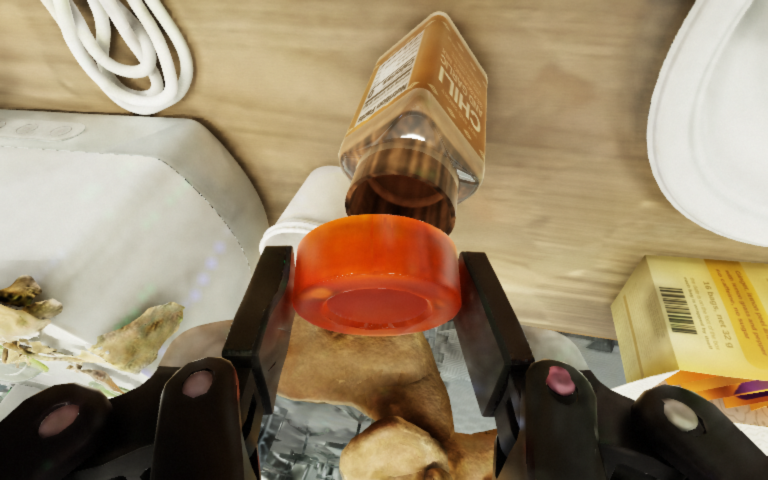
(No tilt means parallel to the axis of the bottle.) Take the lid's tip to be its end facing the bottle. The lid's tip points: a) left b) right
a
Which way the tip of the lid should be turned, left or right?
It should be turned to the right.
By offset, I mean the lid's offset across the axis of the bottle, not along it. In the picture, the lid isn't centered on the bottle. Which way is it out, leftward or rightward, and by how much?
Leftward, 3.2 mm
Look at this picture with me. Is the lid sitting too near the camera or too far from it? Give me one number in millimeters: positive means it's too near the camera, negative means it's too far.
+5.8 mm
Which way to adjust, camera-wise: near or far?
Far.
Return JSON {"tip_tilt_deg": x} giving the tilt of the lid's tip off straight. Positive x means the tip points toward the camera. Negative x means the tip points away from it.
{"tip_tilt_deg": 7}
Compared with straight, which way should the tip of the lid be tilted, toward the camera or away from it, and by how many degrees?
Away from the camera, 7°
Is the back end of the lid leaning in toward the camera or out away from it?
away
